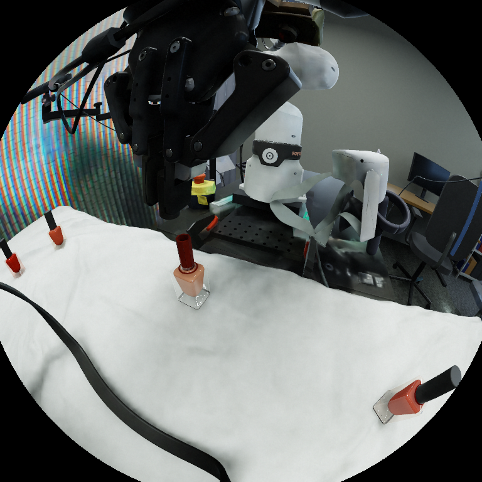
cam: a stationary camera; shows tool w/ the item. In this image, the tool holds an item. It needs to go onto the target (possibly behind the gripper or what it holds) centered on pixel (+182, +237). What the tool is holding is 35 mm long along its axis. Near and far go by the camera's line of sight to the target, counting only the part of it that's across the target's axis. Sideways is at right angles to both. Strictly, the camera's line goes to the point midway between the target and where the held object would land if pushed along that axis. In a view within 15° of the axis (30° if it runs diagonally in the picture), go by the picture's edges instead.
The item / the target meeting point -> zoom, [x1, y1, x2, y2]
[130, 190, 230, 290]
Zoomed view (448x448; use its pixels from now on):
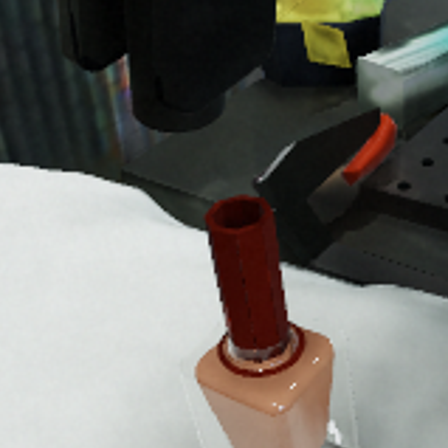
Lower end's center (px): (178, 105)
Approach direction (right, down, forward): [-0.05, 0.82, 0.57]
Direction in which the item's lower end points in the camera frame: [-0.20, 0.72, 0.66]
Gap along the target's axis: 19.4 mm
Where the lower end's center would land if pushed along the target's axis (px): (194, 198)
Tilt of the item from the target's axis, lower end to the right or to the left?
Left
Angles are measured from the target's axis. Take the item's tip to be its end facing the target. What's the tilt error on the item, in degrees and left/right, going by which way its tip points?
6° left
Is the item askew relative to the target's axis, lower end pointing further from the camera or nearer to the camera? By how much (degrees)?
10° further
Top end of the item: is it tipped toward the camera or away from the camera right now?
toward
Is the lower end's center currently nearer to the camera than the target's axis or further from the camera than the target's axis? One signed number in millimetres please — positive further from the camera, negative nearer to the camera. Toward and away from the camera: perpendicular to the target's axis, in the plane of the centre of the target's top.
7.8
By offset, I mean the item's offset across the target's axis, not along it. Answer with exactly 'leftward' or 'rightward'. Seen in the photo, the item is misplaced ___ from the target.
leftward
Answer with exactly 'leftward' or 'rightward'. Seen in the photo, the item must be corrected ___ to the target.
rightward
